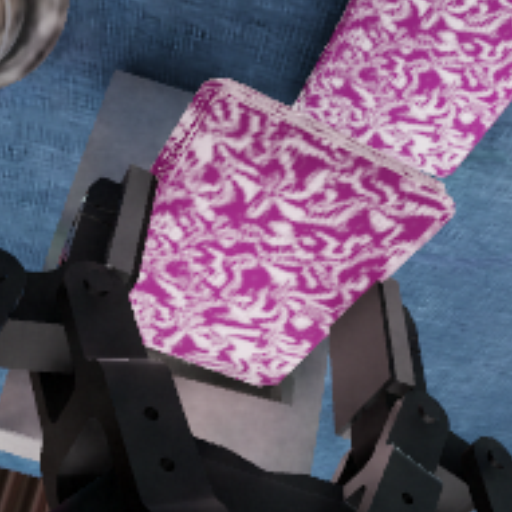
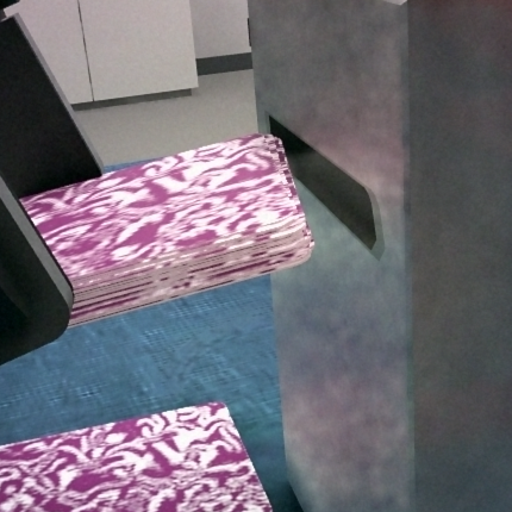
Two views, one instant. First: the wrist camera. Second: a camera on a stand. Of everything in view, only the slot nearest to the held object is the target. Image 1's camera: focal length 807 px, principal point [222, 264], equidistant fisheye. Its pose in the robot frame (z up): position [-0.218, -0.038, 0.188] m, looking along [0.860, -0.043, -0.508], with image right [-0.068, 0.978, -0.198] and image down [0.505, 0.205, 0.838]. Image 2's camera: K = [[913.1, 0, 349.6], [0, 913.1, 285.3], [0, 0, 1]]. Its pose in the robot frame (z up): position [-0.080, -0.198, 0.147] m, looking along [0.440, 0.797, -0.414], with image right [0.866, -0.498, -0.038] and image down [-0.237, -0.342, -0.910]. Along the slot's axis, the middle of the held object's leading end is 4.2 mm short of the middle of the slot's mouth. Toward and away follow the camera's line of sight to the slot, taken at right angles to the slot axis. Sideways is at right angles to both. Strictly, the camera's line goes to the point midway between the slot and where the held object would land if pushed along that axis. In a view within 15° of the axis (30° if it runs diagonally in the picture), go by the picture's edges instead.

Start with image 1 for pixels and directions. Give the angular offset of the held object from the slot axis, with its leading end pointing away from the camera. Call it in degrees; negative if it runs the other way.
-13
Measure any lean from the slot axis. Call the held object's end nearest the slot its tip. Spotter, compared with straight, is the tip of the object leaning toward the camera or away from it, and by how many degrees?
Toward the camera, 13°
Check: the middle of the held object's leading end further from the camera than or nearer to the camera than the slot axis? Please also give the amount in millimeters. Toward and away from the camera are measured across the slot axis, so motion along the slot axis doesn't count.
further, 0.3 mm
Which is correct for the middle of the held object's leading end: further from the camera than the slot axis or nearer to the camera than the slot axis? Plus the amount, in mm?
further, 0.3 mm
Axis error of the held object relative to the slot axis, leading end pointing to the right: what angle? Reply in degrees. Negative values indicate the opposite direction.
-7
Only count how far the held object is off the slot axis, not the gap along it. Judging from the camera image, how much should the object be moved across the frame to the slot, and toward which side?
3.2 mm toward the right
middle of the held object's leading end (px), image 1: [170, 348]
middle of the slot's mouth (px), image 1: [177, 360]
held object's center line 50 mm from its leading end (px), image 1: [254, 247]
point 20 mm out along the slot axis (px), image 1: [192, 333]
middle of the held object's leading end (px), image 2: [296, 184]
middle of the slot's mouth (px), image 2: [314, 171]
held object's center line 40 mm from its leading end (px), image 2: [77, 243]
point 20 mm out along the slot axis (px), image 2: [205, 186]
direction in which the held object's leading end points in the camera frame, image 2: [0.96, -0.26, 0.05]
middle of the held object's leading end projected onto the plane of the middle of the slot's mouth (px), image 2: [319, 181]
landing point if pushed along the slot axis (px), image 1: [167, 353]
